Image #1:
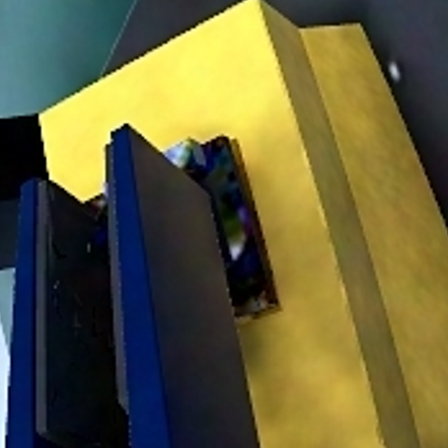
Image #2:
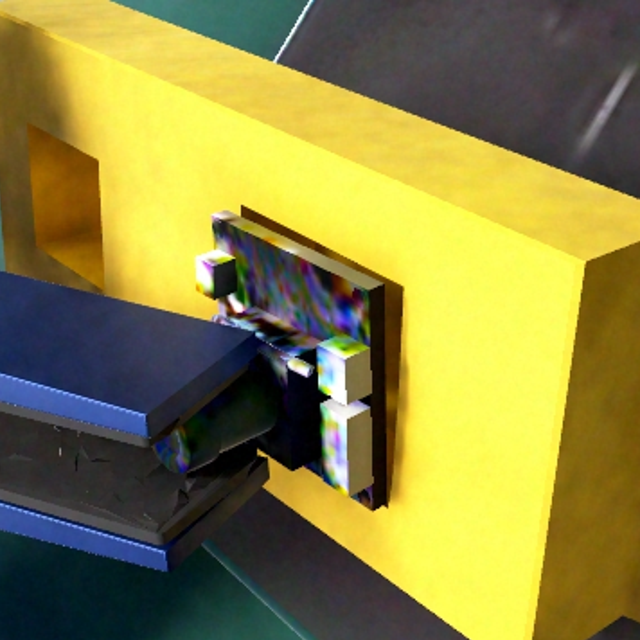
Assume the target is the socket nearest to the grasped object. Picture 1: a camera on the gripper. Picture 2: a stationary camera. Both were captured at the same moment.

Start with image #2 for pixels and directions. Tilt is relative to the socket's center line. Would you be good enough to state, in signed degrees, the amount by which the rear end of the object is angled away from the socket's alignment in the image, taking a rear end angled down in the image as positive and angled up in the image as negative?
+2°
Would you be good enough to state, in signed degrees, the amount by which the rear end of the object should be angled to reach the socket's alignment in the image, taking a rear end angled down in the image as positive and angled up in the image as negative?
-2°
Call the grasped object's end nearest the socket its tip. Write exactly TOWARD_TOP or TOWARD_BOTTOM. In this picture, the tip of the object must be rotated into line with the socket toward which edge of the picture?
TOWARD_BOTTOM
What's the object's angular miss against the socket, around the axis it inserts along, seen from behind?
2 degrees counterclockwise
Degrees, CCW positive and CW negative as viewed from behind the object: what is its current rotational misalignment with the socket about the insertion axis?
2°
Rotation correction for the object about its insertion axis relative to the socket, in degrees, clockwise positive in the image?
+2
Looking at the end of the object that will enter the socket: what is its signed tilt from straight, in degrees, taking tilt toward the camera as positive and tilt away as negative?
2°
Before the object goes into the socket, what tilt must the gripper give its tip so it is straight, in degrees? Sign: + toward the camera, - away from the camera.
-2°
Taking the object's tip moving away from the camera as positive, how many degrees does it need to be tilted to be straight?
2°
